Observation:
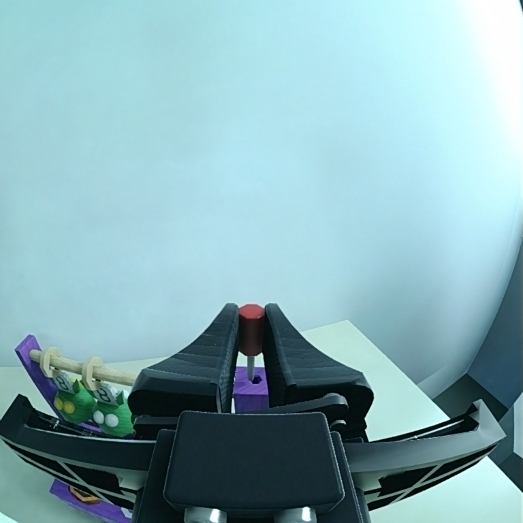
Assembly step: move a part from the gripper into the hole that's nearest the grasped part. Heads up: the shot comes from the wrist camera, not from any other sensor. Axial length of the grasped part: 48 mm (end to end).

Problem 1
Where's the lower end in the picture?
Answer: (250, 380)
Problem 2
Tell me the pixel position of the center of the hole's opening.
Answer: (255, 379)
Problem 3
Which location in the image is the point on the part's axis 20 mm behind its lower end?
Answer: (250, 354)
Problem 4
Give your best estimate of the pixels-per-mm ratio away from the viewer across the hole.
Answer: 1.3
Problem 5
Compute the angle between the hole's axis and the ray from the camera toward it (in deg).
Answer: 41
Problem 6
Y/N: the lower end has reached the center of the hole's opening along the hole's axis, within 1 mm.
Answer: No
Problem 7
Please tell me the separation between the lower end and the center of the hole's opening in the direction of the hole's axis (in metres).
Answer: 0.003
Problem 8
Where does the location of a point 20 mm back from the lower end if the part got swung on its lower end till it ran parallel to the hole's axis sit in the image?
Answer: (250, 355)
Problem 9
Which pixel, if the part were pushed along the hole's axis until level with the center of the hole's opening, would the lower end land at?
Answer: (250, 383)
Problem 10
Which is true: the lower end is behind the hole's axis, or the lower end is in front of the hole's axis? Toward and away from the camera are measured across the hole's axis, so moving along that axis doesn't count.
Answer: In front
